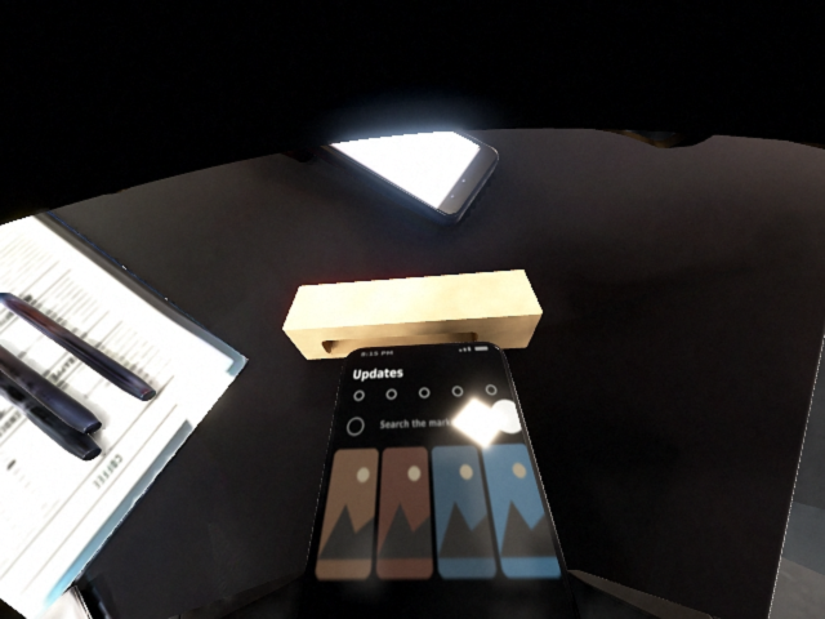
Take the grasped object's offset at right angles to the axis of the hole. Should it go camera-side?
No.
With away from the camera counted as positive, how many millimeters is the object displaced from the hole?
-4 mm
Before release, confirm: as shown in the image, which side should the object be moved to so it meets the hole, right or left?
Left
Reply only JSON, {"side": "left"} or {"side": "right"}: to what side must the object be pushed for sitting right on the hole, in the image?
{"side": "left"}
